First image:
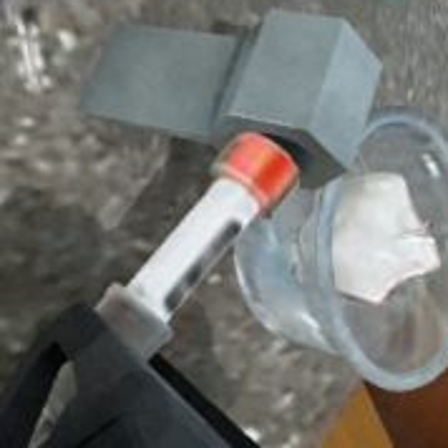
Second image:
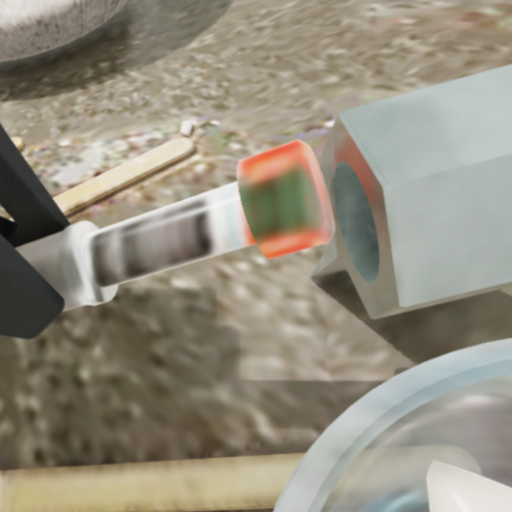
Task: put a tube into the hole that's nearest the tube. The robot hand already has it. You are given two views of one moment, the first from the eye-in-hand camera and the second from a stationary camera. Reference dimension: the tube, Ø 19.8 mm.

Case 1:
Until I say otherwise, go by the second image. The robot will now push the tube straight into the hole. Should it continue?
No. Swing the tube's back end 2.6° up in the image and 19.3° closer to the camera, pivoting on its leading end. Shift the tube 7.6 mm down in the image. Then push it straight in.
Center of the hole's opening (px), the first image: [274, 155]
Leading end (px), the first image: [270, 155]
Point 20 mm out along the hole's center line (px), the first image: [251, 221]
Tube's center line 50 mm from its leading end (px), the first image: [144, 307]
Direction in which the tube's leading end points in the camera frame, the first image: [0.64, -0.73, 0.23]
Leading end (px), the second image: [321, 188]
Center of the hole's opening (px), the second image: [354, 222]
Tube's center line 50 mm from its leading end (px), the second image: [96, 261]
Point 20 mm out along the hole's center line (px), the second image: [247, 250]
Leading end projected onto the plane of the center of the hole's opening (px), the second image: [343, 182]
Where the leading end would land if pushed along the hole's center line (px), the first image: [275, 142]
